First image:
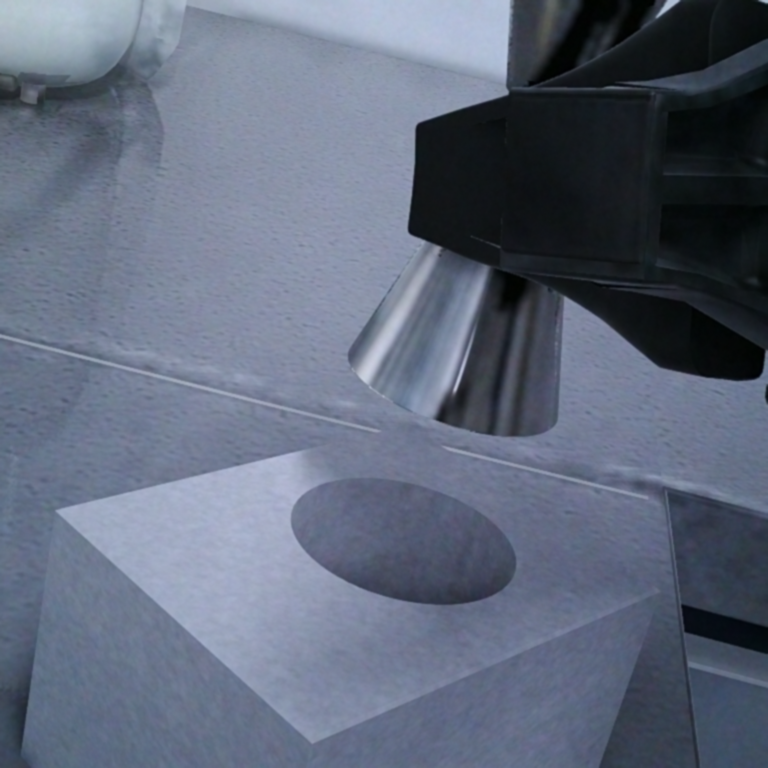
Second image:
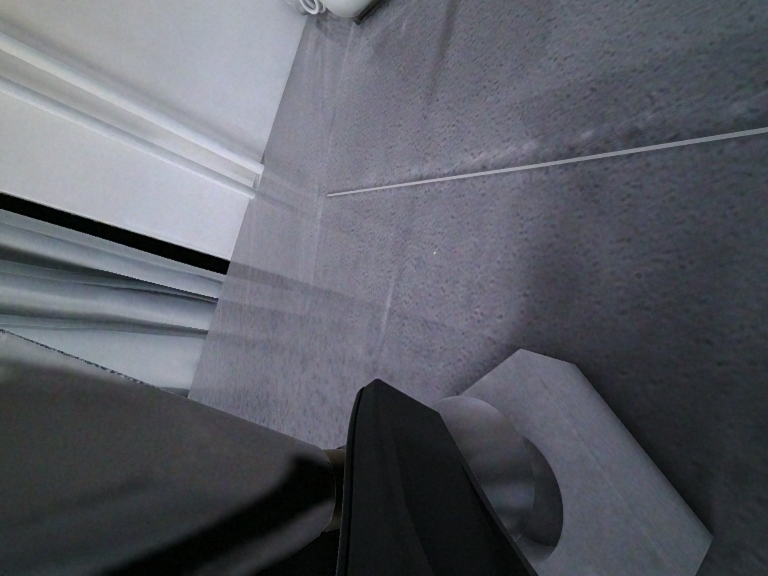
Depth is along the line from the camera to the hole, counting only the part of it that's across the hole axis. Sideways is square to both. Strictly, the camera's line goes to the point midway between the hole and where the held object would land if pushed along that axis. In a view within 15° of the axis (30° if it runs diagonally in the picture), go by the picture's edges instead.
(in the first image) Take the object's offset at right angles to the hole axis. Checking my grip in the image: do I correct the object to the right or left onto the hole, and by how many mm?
Left, 2 mm
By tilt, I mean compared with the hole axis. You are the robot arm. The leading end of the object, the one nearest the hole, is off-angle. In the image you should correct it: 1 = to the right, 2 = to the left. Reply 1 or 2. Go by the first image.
1
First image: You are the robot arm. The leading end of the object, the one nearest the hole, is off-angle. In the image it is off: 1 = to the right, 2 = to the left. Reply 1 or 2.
2
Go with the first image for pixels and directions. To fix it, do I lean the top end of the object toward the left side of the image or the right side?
Left side
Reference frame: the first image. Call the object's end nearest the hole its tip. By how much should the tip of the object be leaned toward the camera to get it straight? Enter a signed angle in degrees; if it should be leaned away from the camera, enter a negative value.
-3°
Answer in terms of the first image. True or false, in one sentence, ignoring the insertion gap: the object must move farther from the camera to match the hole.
False, it must not move farther from the camera.
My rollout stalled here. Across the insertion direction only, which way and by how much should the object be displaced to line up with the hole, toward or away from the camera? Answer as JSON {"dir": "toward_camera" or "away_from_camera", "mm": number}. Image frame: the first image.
{"dir": "toward_camera", "mm": 11}
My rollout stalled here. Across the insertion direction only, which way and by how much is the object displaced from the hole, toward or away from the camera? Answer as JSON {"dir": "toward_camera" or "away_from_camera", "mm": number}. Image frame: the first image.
{"dir": "away_from_camera", "mm": 11}
